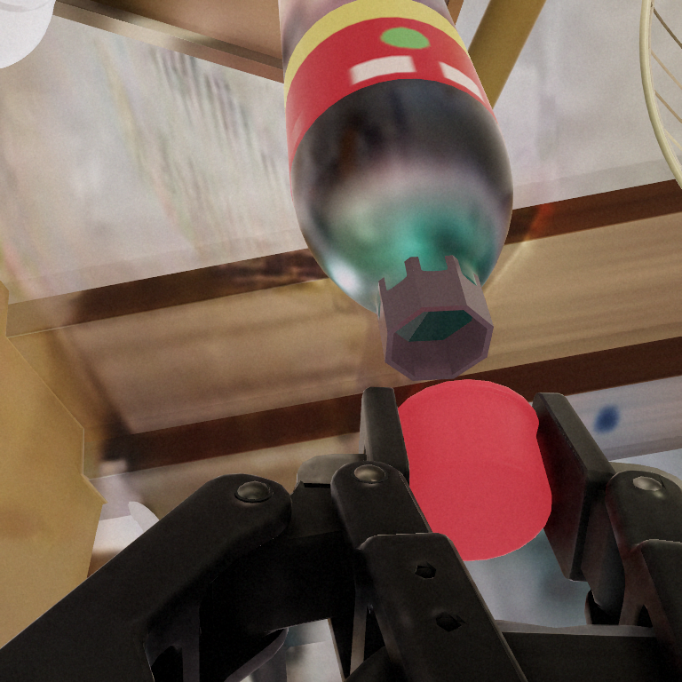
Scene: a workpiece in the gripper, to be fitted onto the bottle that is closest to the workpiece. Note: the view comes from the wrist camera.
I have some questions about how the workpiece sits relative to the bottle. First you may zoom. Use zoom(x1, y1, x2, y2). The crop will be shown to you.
zoom(230, 230, 610, 610)
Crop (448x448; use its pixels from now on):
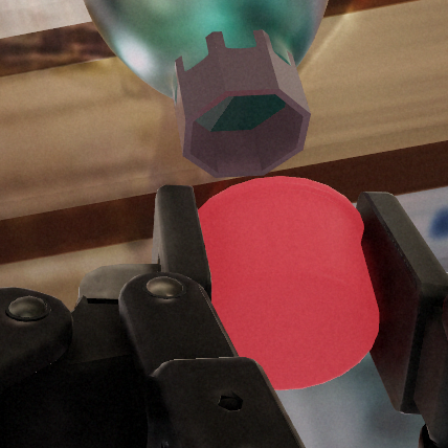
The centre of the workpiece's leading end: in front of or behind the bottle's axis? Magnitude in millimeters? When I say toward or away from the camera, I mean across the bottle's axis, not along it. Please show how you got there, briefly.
Leading end at (272, 245), bottle at (245, 135)
Gap along the axis ≈ 24.0 mm
Pushed straight on, it lands at (248, 148)
Its miss has a component of 13.4 px away from the viewer
Scale that way ≈ 3.45 px/mm
Offset = 13.4 / 3.45 = 3.9 mm
Answer: 3.9 mm behind
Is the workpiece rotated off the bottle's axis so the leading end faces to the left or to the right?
right
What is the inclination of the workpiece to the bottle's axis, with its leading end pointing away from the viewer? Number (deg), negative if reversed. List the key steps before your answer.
If it were straight, the workpiece would be seen about 54° from end-on
It's seen about 45° from end-on
Its back end leans 54 - 45 = 9° toward the viewer, so its leading end points away from the viewer
Answer: +9
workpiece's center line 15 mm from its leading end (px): (283, 308)
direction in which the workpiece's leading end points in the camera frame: [0.01, -0.60, 0.80]
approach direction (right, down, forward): [-0.09, -0.71, 0.70]
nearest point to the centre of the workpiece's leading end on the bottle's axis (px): (270, 232)
